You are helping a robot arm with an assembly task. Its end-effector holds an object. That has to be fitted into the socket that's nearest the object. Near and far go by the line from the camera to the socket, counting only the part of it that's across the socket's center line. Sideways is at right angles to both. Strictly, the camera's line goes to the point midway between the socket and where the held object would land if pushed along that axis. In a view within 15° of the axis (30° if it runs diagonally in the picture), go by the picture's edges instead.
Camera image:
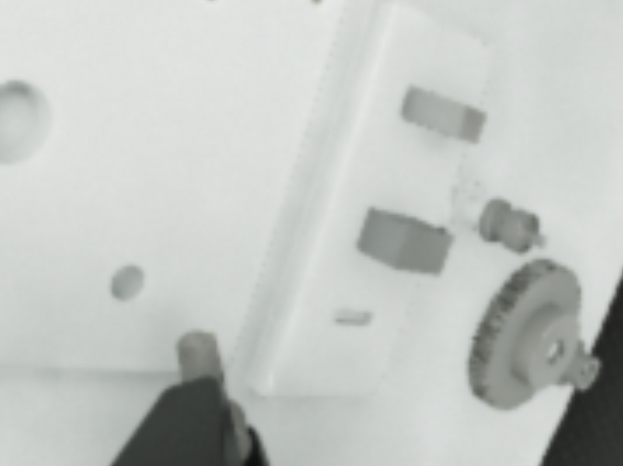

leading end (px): (196, 344)
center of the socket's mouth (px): (128, 283)
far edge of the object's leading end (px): (208, 354)
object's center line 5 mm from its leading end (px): (199, 361)
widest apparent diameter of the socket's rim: 38 px
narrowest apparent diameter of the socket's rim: 30 px
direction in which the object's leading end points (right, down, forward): [-0.11, -0.65, 0.75]
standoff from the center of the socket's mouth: 32 mm
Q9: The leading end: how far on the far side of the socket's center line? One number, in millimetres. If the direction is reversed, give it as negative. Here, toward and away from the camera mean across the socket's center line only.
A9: 0
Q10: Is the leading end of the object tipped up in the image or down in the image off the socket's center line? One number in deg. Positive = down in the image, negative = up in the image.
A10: -27
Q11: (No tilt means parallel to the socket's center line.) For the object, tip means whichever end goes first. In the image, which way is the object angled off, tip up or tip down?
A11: Tip up
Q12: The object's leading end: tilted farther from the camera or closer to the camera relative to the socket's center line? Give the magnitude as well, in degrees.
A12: Can't tell exactly from this view: somewhere between 7 degrees closer and 23 degrees farther. A closer look or another angle would help.
